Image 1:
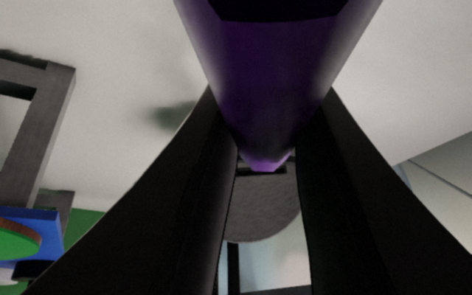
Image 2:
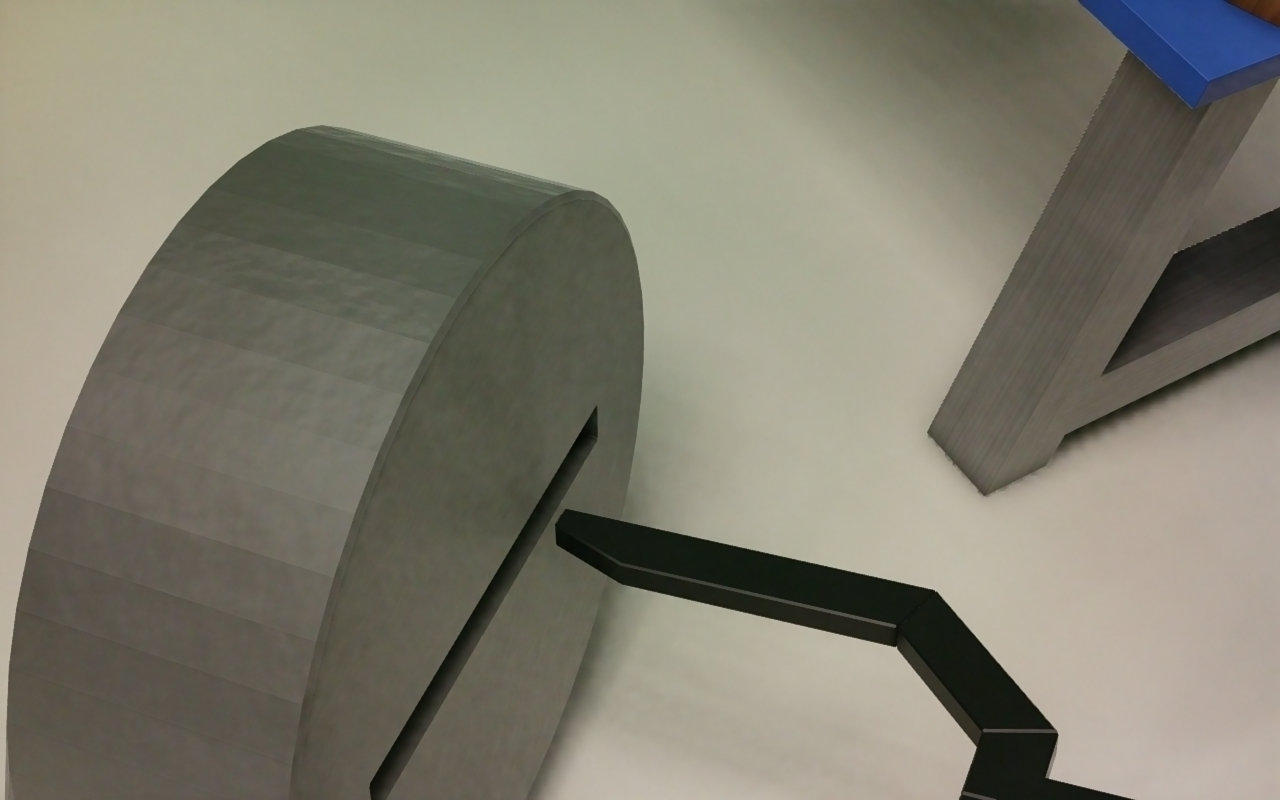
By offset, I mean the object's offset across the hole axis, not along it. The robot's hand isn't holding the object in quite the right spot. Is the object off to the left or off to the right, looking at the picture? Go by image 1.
It's off to the right.
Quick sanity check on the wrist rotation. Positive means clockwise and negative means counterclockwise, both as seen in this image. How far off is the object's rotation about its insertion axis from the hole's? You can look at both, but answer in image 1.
6°
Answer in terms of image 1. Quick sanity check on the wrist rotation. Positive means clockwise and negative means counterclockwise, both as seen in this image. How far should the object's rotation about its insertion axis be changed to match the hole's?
-6°
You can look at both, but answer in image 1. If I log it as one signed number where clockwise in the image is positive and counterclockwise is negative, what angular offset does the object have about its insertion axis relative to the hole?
6°
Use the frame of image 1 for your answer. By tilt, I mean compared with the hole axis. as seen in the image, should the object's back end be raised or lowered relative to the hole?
it should be raised.
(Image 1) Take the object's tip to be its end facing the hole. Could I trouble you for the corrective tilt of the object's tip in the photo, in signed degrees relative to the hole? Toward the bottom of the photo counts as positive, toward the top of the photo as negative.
+5°
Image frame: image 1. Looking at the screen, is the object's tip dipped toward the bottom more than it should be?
No
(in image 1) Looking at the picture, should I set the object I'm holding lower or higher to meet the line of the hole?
higher
